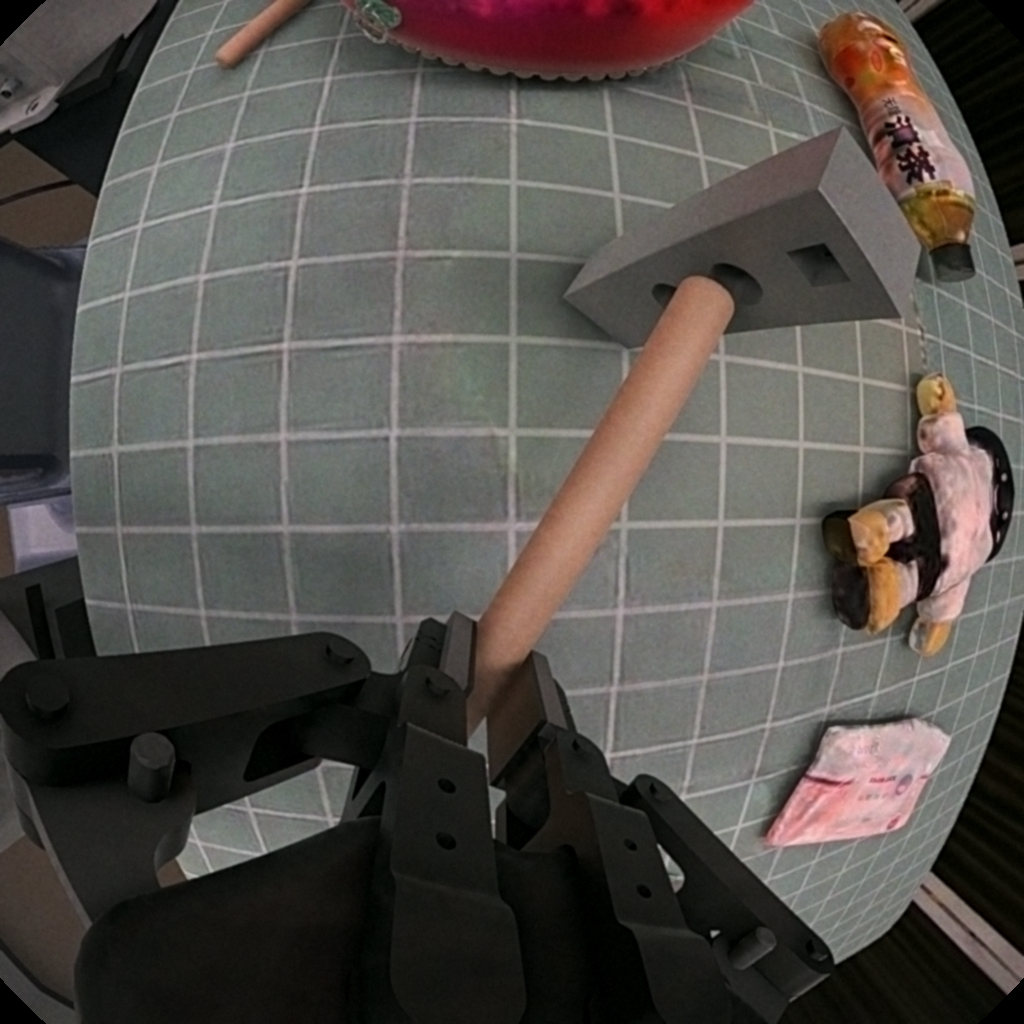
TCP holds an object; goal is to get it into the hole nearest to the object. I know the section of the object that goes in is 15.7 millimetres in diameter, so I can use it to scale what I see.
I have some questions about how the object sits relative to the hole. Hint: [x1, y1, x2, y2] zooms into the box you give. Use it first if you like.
[580, 170, 870, 460]
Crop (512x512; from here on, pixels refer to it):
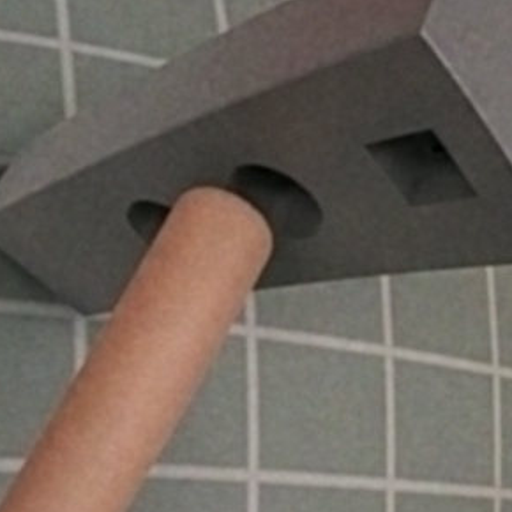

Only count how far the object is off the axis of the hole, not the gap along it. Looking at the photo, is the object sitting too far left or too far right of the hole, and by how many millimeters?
Too far left, 4.8 mm

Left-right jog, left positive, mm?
-4.8 mm

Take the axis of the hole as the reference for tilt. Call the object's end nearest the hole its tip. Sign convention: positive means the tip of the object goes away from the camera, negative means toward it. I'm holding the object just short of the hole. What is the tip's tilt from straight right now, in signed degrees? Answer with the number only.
-5

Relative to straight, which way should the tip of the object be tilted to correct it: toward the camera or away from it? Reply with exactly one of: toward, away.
away
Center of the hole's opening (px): (274, 202)
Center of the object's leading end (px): (232, 211)
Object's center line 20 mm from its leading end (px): (174, 316)
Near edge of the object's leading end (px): (242, 191)
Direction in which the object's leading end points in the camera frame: [0.51, -0.85, -0.12]
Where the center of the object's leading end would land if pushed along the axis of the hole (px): (247, 185)
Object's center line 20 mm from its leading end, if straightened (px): (175, 311)
